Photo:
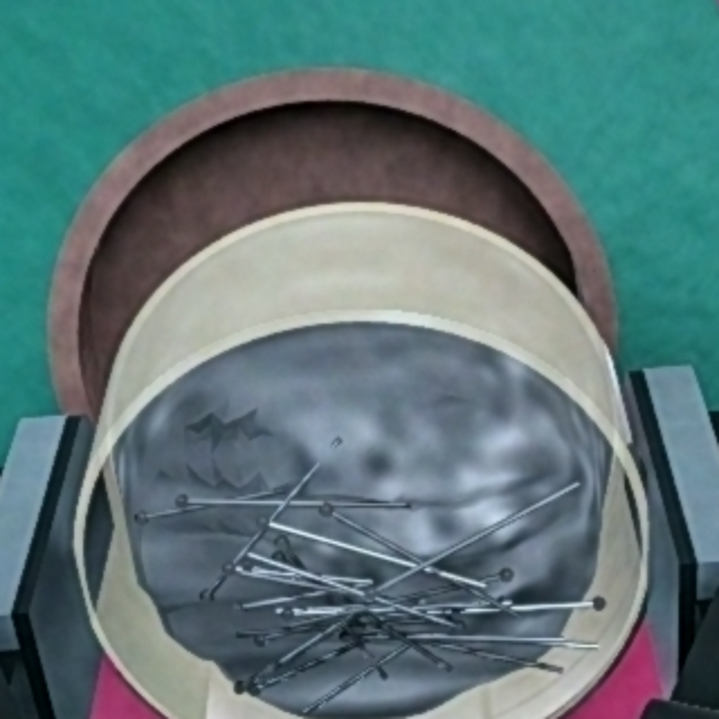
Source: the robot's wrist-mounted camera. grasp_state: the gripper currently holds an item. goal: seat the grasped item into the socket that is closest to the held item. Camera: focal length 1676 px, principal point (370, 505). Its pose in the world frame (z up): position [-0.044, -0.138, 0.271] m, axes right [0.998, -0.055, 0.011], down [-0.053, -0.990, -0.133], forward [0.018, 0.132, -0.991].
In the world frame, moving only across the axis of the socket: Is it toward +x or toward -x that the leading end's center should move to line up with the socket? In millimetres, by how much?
3 mm -x
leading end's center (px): (363, 439)
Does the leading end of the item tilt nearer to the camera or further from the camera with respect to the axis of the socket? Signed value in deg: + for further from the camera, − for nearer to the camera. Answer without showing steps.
-6
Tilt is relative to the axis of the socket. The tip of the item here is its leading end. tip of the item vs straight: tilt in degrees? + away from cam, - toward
-6°
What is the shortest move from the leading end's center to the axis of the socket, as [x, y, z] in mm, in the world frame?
[-3.4, 4.6, 3.1]
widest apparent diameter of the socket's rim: 509 px
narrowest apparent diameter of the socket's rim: 471 px
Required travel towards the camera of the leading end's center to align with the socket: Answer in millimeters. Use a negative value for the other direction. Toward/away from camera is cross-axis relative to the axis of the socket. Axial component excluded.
5
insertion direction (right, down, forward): [0.00, -0.46, 0.89]
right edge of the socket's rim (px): (587, 360)
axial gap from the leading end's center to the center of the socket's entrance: 12 mm
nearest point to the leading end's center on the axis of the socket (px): (331, 395)
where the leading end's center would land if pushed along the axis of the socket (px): (363, 396)
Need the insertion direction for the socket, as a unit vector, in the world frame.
[0.04, 0.58, -0.82]
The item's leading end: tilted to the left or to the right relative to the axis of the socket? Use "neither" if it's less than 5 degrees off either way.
neither
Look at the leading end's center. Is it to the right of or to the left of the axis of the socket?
right
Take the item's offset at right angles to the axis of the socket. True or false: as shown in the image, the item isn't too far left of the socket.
True
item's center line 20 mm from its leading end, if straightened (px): (363, 522)
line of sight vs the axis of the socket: 22 degrees
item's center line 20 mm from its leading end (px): (363, 541)
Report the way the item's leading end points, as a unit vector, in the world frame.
[0.04, 0.66, -0.75]
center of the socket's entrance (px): (332, 354)
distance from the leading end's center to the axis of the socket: 6 mm
